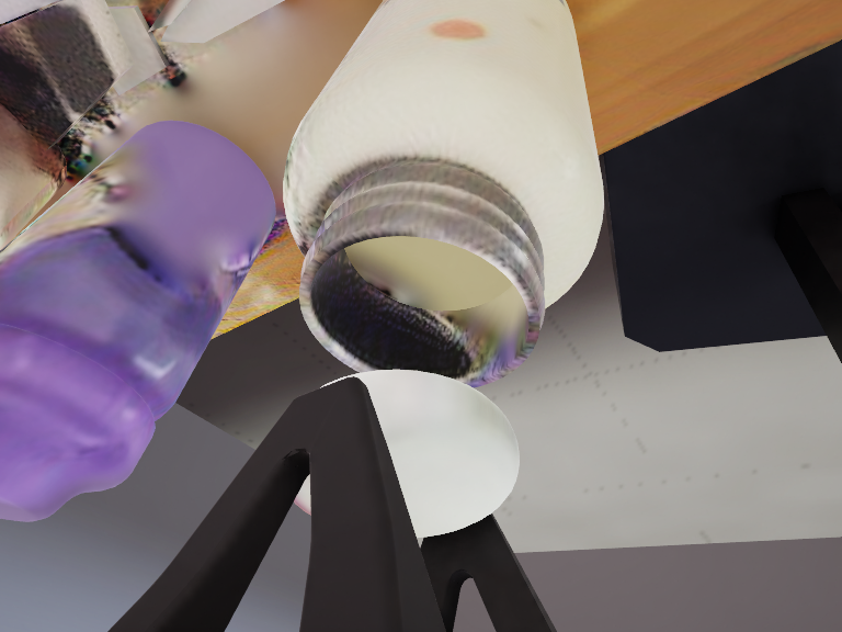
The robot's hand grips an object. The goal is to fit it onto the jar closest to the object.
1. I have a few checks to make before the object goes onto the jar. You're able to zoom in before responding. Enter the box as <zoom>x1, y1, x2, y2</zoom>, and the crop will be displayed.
<zoom>170, 100, 680, 610</zoom>
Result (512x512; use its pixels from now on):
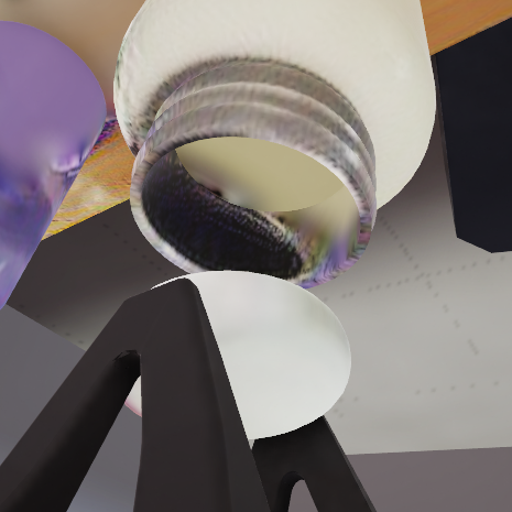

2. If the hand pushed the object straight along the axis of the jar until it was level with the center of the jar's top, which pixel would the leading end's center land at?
[238, 295]

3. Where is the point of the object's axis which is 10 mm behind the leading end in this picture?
[229, 374]

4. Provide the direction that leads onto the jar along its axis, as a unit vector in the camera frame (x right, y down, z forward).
[0.15, -0.74, 0.66]

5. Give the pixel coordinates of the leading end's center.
[230, 333]

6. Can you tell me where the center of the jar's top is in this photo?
[248, 224]

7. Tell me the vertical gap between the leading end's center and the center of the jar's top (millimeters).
10 mm

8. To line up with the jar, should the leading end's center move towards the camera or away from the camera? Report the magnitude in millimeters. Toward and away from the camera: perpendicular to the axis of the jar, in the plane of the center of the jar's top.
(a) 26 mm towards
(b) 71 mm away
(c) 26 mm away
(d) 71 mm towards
a

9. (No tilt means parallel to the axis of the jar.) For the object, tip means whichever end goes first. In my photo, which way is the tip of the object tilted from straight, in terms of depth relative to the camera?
Away from the camera

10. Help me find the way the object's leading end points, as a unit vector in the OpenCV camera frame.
[0.00, -0.68, 0.73]

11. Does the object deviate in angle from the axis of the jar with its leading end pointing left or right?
Left

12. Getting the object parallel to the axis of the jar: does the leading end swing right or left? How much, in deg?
Right, 8°

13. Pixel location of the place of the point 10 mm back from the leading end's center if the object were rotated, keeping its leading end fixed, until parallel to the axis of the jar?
[222, 376]
